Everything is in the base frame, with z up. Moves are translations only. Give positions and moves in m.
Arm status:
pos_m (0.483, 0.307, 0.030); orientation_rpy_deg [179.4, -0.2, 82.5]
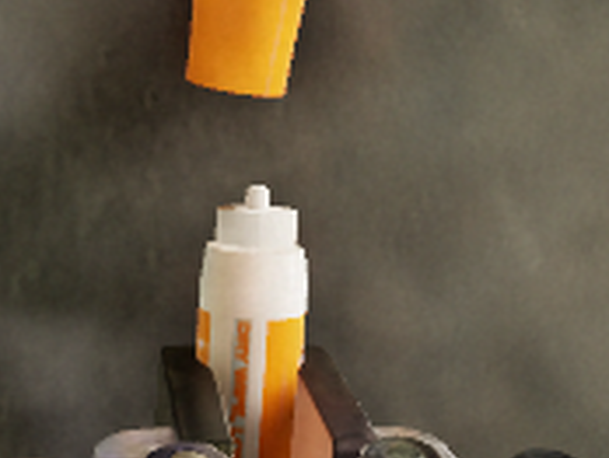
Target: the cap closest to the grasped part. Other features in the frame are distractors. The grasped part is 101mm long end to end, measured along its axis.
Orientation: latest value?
[179.4, -0.2, 82.5]
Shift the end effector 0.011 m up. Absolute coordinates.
(0.483, 0.307, 0.041)
